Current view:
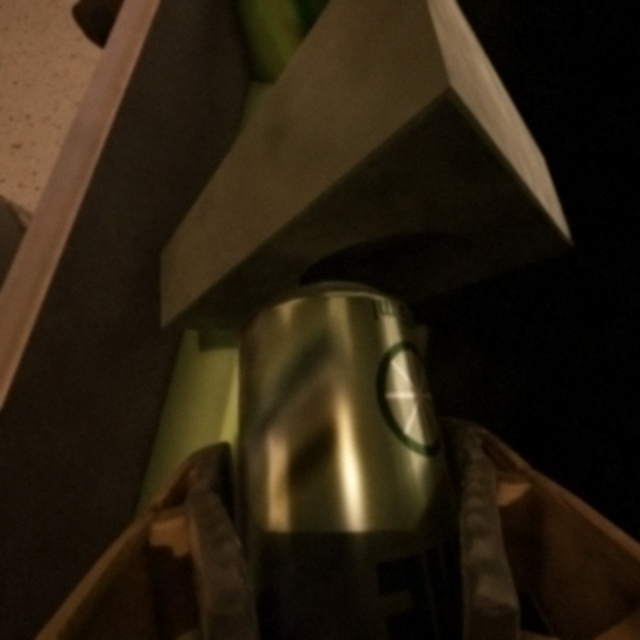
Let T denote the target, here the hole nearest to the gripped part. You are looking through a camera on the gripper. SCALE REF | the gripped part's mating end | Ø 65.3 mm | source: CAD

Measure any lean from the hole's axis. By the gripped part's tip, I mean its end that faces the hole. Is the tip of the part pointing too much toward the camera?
No

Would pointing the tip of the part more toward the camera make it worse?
No
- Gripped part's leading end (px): (323, 310)
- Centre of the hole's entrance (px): (382, 276)
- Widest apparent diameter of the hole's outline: 181 px
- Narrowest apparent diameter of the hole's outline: 60 px
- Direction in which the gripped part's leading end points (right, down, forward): [-0.10, -0.93, 0.36]
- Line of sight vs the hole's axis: 71 deg
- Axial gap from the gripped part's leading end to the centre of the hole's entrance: 11 mm
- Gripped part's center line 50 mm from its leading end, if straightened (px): (341, 443)
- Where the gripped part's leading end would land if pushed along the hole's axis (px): (320, 284)
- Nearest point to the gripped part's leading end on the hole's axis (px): (387, 302)
